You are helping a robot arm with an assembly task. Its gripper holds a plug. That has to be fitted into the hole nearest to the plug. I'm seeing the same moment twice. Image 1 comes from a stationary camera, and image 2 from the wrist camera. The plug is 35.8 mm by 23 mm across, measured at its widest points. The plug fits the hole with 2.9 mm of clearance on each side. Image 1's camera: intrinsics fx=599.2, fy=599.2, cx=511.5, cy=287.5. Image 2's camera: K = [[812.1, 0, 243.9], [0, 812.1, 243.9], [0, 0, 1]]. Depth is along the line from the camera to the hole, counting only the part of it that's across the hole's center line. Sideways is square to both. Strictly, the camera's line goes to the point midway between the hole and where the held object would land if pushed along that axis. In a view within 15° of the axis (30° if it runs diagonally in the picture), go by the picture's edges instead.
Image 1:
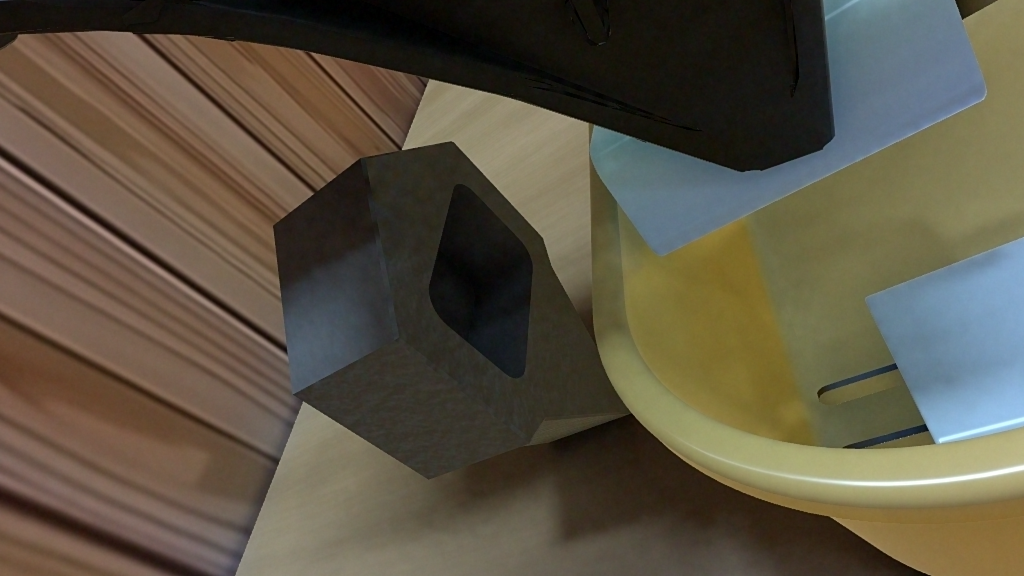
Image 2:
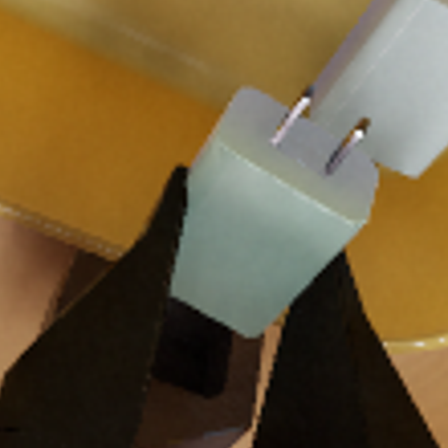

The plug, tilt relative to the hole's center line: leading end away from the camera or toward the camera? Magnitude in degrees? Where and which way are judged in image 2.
0°
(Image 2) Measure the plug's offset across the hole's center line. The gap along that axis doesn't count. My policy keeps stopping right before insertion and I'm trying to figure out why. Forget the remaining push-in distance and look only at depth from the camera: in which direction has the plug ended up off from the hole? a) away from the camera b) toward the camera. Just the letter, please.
b
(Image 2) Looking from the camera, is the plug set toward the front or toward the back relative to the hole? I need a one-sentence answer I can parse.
It is set toward the front.
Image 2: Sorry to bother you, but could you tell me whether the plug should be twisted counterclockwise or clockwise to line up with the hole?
Counterclockwise
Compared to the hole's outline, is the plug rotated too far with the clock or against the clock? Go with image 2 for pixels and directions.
with
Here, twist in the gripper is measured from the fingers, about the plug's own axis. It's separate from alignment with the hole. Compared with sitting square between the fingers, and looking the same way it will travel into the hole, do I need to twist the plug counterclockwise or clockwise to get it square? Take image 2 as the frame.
counterclockwise
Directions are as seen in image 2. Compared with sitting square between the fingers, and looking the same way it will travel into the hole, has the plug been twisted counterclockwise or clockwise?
clockwise
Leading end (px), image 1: (628, 168)
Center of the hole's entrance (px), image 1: (488, 275)
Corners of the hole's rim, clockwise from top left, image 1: (457, 174), (533, 254), (523, 389), (423, 305)
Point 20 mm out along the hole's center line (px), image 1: (565, 233)
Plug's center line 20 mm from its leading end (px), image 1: (733, 107)
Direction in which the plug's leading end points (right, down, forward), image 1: [-0.78, 0.41, 0.48]
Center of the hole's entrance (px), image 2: (163, 336)
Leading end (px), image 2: (209, 275)
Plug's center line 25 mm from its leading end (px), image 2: (253, 217)
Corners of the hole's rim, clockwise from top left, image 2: (106, 271), (235, 321), (222, 403), (82, 353)
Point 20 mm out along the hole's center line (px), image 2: (191, 299)
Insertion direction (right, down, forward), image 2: [-0.44, 0.56, 0.70]
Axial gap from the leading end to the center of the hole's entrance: 37.2 mm
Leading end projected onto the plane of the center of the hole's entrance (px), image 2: (154, 347)
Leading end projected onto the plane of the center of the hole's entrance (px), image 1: (475, 256)
